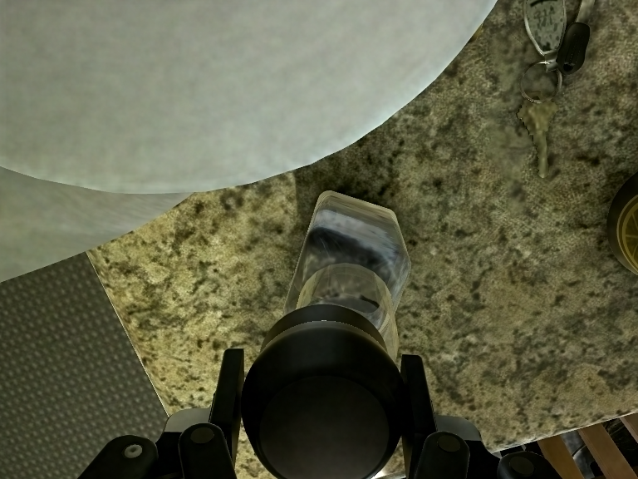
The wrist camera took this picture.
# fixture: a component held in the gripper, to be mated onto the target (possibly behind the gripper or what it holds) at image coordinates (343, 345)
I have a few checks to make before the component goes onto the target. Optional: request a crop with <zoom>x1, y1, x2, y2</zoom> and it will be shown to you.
<zoom>180, 199, 460, 479</zoom>
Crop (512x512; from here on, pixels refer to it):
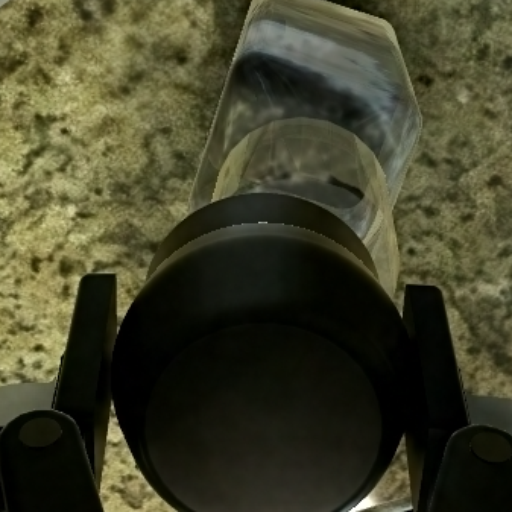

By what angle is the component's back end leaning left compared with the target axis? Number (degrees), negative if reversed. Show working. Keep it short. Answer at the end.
Leading end at [262, 302]
30 mm back along its center line: [262, 386]
If it were straight, that would be at [253, 385]
The difference has a component of 9.8 px right
At about 5.8 px/mm, that's 9.8 / 5.8 = 1.7 mm
Its back end leans asin(1.7 / 30) = 3° that way, so its leading end points left
Answer: -3

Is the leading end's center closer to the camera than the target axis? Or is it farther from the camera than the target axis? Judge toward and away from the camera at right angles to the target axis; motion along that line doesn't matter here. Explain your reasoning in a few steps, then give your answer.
Leading end at [262, 302], target at [298, 268]
Gap along the axis ≈ 20.4 mm
Pushed straight on, it lands at [267, 258]
Its miss has a component of 7.7 px closer to the camera
Scale that way ≈ 4.17 px/mm
Offset = 7.7 / 4.17 = 1.8 mm
Answer: closer

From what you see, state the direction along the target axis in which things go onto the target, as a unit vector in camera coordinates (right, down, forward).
[0.06, -0.26, 0.96]
